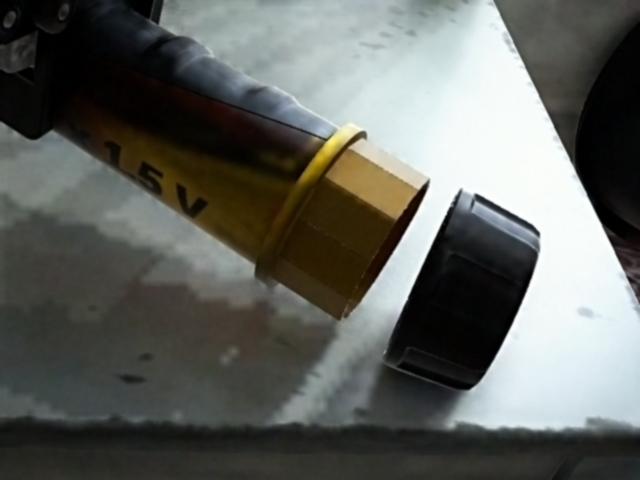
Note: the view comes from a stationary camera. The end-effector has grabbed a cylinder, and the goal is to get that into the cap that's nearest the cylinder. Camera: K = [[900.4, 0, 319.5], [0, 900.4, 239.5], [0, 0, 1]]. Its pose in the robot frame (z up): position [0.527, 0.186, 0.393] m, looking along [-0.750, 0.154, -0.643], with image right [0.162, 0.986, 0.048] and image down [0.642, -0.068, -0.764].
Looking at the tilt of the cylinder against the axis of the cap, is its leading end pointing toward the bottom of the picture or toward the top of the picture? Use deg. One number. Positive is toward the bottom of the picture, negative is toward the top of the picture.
7
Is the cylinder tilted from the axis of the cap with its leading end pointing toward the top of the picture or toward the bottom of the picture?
down
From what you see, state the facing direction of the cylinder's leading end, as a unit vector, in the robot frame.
[0.59, 0.77, -0.26]
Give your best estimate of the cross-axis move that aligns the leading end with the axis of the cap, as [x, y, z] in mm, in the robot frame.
[-0.3, -0.3, -2.1]
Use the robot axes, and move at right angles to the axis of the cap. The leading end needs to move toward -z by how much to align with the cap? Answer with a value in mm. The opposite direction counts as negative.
2.1
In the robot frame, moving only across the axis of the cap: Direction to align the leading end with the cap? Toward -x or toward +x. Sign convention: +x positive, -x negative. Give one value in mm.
-0.3
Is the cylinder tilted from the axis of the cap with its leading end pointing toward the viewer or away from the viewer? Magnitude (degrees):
toward, 3 degrees
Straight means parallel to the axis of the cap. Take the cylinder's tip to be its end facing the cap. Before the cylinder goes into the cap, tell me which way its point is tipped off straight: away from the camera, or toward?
Toward
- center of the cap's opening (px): [420, 273]
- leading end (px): [386, 252]
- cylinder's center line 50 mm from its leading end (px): [233, 158]
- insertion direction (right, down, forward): [0.91, 0.41, -0.10]
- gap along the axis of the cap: 10.9 mm
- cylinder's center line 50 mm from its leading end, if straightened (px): [220, 177]
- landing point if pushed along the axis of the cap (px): [422, 268]
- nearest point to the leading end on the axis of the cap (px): [383, 257]
